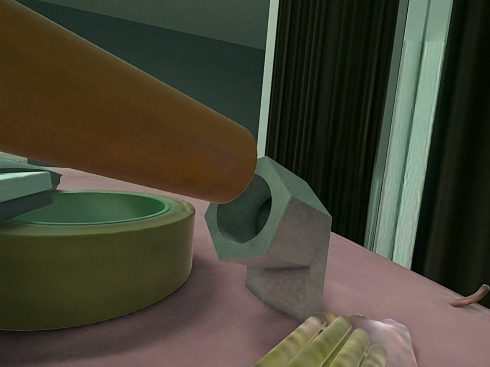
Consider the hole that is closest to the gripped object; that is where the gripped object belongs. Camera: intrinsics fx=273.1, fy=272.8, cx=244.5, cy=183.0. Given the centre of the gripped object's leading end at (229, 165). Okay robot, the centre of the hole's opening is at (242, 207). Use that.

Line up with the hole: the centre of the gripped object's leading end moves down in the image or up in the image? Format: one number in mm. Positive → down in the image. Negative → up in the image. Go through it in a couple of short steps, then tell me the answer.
Leading end at (229, 165), hole at (242, 207)
Gap along the axis ≈ 16.0 mm
Pushed straight in, it lands at (258, 180)
Its miss has a component of 30.9 px up in the image
Scale that way ≈ 2.65 px/mm
Offset = 30.9 / 2.65 = 11.7 mm
Answer: 11.7

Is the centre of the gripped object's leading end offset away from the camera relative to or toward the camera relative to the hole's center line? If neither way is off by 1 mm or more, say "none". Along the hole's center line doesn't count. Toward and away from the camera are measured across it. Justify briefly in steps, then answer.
Leading end at (229, 165), hole at (242, 207)
Gap along the axis ≈ 16.0 mm
Pushed straight in, it lands at (258, 180)
Its miss has a component of 4.0 px toward the camera
Scale that way ≈ 1.91 px/mm
Offset = 4.0 / 1.91 = 2.1 mm
Answer: Toward
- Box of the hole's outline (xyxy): [216, 173, 271, 243]
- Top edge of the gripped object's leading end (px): (243, 127)
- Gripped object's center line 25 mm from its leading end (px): (162, 139)
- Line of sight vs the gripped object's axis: 50°
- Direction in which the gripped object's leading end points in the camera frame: [0.68, 0.23, 0.70]
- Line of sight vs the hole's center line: 45°
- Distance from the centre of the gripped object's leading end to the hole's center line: 11.8 mm
